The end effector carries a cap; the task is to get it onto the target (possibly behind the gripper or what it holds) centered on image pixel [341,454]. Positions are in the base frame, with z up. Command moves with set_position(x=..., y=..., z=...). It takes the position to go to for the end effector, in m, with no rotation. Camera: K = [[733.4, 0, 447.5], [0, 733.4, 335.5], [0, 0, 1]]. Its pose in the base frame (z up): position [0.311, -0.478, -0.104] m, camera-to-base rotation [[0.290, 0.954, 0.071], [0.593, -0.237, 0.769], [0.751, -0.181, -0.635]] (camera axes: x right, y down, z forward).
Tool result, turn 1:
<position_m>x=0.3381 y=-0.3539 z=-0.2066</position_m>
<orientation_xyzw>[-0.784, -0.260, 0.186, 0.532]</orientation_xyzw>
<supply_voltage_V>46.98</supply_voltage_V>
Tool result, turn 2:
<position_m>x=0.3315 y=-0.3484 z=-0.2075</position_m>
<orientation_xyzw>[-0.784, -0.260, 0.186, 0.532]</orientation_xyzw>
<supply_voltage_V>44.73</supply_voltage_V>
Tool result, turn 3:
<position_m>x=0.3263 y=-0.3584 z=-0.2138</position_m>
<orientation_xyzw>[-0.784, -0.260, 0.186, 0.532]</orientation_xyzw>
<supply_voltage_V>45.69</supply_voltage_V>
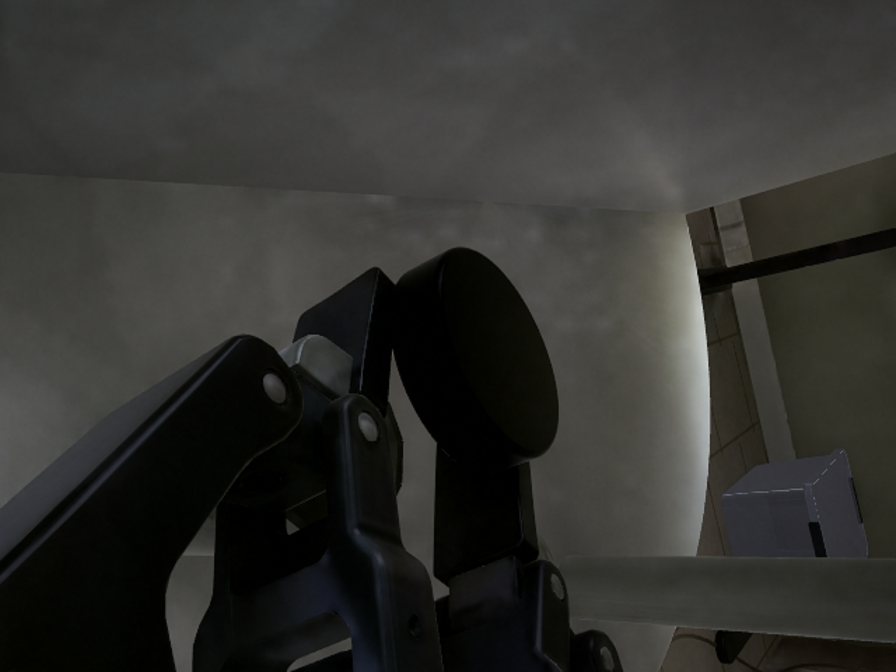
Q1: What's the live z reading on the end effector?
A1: -0.2138
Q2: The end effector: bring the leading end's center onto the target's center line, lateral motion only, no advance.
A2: set_position(x=0.3381, y=-0.3716, z=-0.2138)
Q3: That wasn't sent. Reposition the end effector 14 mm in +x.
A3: set_position(x=0.3403, y=-0.3584, z=-0.2138)
